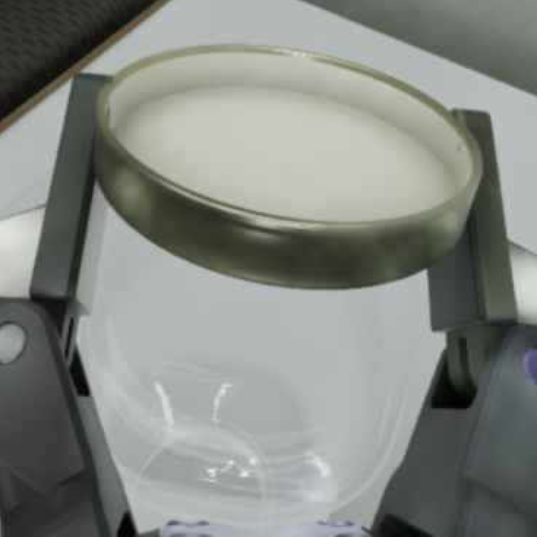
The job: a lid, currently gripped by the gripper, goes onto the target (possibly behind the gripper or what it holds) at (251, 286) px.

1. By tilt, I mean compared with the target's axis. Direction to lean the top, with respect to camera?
Toward the camera.

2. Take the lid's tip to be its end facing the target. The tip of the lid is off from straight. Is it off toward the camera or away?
toward

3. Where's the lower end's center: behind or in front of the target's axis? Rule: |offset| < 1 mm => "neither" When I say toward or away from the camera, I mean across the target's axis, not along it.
in front

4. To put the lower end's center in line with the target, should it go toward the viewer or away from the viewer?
away
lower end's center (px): [282, 165]
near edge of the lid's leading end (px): [248, 286]
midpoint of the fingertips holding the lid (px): [281, 87]
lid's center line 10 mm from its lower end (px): [291, 116]
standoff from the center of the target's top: 47.0 mm
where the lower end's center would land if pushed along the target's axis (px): [249, 301]
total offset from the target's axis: 3.7 mm
